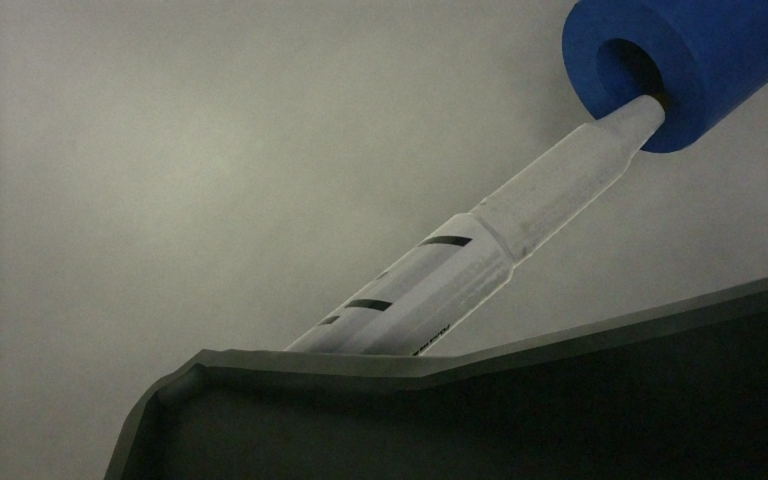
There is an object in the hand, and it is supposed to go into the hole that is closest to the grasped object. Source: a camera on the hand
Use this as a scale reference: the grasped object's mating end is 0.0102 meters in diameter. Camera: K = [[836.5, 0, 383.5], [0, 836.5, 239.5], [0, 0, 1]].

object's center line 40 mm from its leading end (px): (431, 289)

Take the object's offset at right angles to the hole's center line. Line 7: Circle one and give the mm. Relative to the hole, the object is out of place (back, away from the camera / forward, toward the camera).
Forward, toward the camera, 3.2 mm

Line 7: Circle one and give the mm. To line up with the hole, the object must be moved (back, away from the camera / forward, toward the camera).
Back, away from the camera, 3.2 mm
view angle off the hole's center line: 52 degrees
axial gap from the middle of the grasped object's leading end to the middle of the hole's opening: 0.1 mm
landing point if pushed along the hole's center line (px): (665, 97)
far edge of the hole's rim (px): (608, 93)
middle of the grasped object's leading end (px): (665, 98)

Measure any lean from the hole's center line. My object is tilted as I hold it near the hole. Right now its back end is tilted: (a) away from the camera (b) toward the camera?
a

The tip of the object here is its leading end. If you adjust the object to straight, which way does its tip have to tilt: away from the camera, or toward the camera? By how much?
Away from the camera, 6 degrees

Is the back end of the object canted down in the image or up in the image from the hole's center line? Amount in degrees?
down, 2 degrees
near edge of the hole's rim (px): (651, 58)
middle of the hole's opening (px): (628, 76)
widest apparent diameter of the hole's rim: 85 px
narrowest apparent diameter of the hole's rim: 56 px
